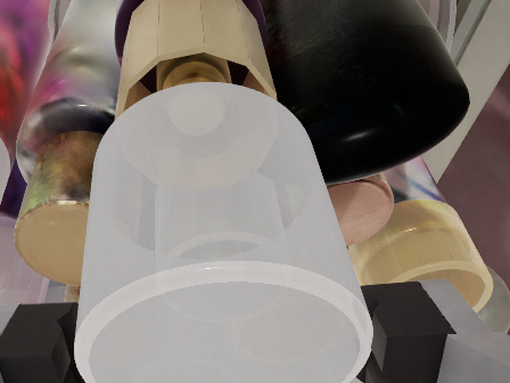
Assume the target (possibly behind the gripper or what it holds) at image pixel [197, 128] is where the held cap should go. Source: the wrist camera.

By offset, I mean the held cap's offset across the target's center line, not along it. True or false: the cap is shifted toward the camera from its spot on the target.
True
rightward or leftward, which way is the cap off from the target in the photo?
rightward
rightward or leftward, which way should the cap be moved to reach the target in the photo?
leftward
